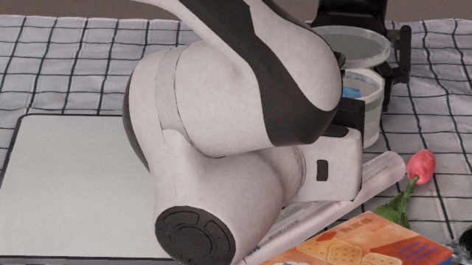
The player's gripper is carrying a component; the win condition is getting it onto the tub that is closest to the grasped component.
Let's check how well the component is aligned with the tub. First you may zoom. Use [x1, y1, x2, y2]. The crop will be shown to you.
[250, 0, 420, 170]
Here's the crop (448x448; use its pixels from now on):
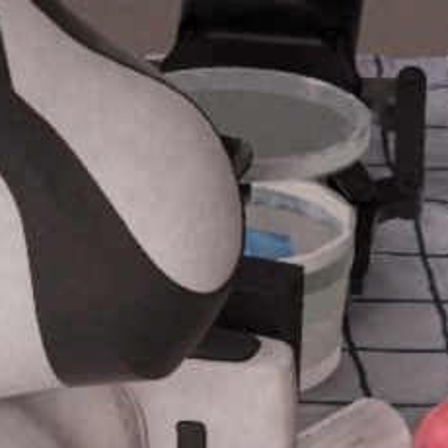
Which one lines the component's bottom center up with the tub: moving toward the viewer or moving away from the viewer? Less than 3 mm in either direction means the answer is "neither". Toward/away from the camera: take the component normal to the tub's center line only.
neither
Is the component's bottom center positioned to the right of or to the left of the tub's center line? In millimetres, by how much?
right, 0.3 mm
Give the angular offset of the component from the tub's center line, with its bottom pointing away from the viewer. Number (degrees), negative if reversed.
-1
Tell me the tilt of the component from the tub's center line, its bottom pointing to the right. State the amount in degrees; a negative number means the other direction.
0
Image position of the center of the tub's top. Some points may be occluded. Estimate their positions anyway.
(231, 214)
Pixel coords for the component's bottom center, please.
(236, 136)
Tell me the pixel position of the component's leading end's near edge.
(234, 186)
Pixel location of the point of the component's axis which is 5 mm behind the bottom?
(237, 124)
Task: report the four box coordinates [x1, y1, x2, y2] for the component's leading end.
[105, 89, 367, 186]
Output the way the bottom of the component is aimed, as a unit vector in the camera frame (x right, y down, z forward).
[-0.01, 0.91, 0.42]
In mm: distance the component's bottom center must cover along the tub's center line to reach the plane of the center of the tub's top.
33.9 mm
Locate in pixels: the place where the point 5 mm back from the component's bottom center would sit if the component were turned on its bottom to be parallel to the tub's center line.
(237, 124)
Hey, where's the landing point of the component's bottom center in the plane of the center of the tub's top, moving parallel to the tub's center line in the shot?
(232, 216)
